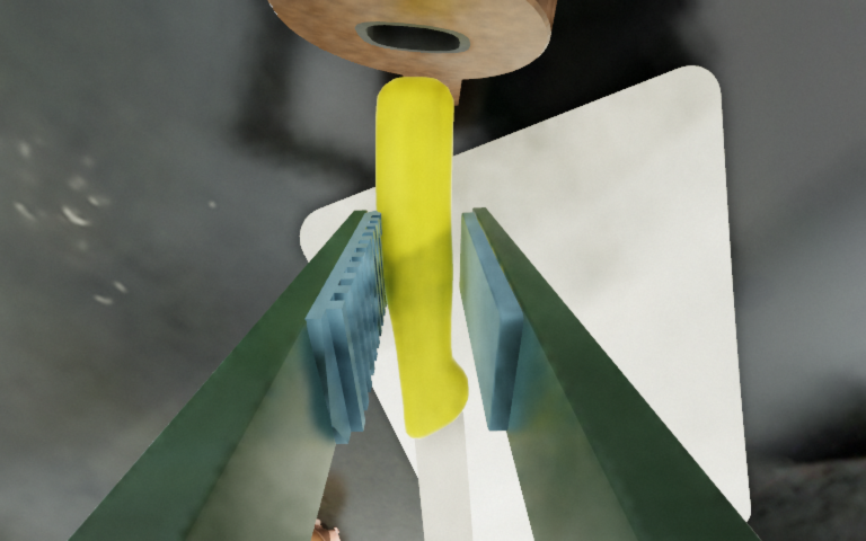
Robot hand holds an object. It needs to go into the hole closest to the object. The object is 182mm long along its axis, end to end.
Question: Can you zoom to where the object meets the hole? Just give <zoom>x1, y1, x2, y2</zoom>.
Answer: <zoom>160, 0, 660, 500</zoom>
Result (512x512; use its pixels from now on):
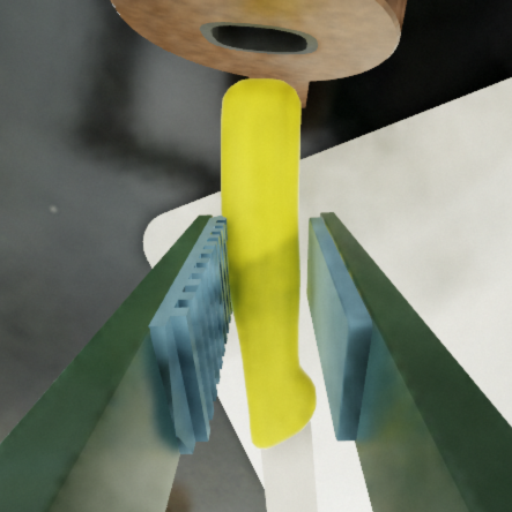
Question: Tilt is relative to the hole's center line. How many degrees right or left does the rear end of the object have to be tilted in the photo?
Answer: 8° left.
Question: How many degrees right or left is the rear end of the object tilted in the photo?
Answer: 8° right.
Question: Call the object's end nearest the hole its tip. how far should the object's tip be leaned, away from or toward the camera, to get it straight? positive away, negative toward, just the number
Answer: -13°
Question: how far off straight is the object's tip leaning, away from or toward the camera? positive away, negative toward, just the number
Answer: +13°
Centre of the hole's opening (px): (259, 40)
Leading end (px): (257, 80)
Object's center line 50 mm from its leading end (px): (268, 283)
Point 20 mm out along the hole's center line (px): (252, 131)
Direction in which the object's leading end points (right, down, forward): [-0.05, -1.00, -0.08]
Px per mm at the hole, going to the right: 4.3
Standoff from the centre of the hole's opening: 0.0083 m
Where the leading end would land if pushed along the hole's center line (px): (260, 40)
